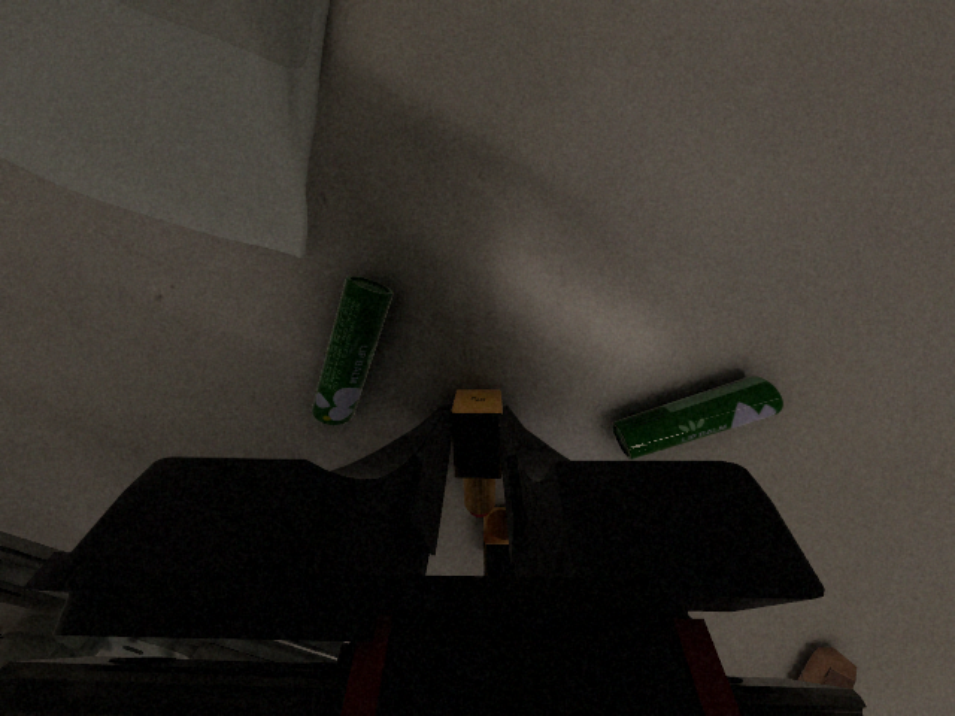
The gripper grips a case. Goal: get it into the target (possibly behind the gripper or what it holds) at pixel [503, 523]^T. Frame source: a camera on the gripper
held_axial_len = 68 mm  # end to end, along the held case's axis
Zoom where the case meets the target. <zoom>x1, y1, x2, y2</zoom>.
<zoom>400, 400, 570, 570</zoom>
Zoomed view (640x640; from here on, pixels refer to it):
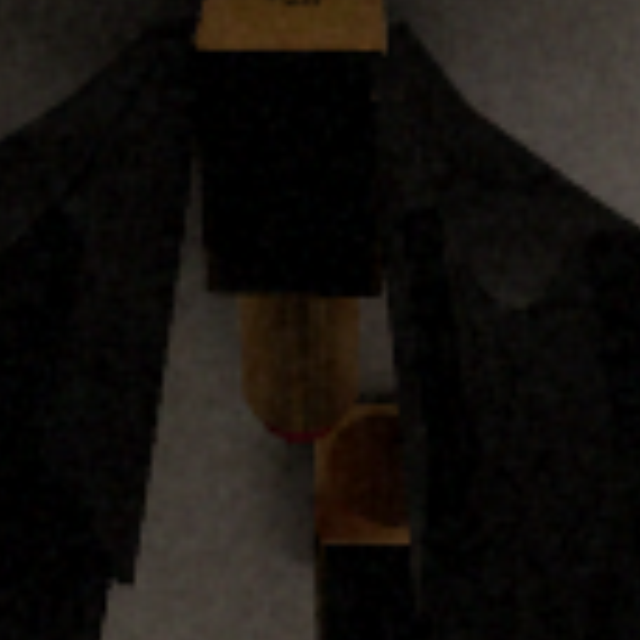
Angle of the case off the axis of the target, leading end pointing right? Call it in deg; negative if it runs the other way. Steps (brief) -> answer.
Leading end at x=300, y=408
50 mm back along its center line: x=295, y=122
If it were straight, that would be at x=292, y=119
The difference has a component of 3.0 px right
At about 7.58 px/mm, that's 3.0 / 7.58 = 0.4 mm
Its tail end leans asin(0.4 / 50) = 0° that way
Final answer: 0
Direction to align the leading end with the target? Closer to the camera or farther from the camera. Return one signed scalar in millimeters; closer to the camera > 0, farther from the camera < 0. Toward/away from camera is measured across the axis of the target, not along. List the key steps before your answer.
Leading end at x=300, y=408, target at x=391, y=466
Gap along the axis ≈ 9.8 mm
Pushed straight in, it lands at x=302, y=458
Its miss has a component of 6.1 px farther from the camera
Scale that way ≈ 5.85 px/mm
Offset = 6.1 / 5.85 = 1.0 mm
Final answer: +1.0
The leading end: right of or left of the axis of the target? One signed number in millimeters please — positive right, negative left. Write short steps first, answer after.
Leading end at x=300, y=408, target at x=391, y=466
Gap along the axis ≈ 9.8 mm
Pushed straight in, it lands at x=302, y=458
Its miss has a component of 89.0 px left
Scale that way ≈ 6.68 px/mm
Offset = 89.0 / 6.68 = 13.3 mm
Final answer: -13.3
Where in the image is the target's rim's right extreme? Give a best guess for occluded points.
x=456, y=467
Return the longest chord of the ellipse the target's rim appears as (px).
131 px
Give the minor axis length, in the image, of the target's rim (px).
113 px
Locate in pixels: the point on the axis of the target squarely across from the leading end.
x=391, y=416
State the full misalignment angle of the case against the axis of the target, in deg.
1°
